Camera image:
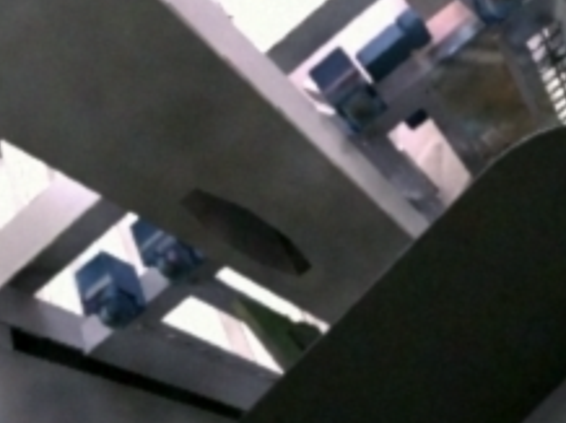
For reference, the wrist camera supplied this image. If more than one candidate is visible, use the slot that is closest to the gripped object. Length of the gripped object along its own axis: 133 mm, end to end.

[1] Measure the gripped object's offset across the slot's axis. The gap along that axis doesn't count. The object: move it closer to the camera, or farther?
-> Closer
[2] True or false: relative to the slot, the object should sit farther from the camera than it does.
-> False
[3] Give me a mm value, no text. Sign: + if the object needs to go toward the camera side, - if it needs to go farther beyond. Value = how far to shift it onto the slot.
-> 10
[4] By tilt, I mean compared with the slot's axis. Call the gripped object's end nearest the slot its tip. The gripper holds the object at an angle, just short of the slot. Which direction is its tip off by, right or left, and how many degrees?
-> Left, 12.5 degrees
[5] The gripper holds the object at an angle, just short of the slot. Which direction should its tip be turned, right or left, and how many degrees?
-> Right, 12.5 degrees
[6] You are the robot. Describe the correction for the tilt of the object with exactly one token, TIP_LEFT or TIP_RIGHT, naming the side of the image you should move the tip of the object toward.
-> TIP_RIGHT
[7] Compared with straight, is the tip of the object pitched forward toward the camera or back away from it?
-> The tip is pitched forward toward the camera.
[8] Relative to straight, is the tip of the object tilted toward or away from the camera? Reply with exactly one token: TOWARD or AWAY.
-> TOWARD
